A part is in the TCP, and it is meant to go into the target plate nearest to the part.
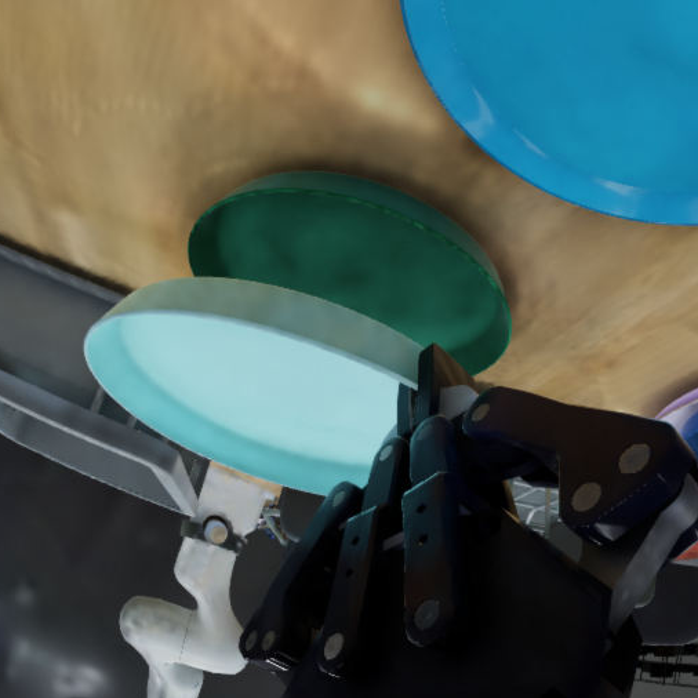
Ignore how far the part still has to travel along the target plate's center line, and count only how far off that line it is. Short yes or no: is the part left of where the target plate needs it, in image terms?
Yes

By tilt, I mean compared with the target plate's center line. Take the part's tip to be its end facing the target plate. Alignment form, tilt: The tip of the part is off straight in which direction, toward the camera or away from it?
The tip is off straight by 3° away from the camera.

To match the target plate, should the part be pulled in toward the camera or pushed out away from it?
Pushed out

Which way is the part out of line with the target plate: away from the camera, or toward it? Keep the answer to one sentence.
It is out of line toward the camera.

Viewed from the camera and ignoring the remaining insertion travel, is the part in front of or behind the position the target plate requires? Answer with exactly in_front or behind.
in_front
